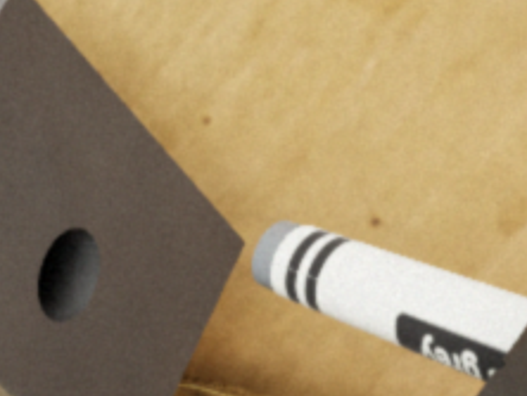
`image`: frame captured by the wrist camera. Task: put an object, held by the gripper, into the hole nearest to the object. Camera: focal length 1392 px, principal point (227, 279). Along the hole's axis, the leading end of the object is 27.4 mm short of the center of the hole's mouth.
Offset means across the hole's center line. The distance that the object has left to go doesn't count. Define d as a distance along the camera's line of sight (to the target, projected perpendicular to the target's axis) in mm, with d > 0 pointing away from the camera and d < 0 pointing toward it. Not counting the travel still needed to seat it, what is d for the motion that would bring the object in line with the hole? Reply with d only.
-5.3
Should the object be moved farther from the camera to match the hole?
No
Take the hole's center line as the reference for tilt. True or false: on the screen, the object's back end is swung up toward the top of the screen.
False
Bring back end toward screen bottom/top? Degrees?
Toward screen top, 10°
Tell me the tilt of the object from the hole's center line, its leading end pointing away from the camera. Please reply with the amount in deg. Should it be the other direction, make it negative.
17
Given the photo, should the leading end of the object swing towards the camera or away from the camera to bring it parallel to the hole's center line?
towards
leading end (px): (272, 252)
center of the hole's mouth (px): (69, 274)
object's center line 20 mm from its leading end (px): (380, 291)
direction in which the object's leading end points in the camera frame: [-0.53, -0.22, 0.82]
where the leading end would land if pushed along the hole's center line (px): (102, 241)
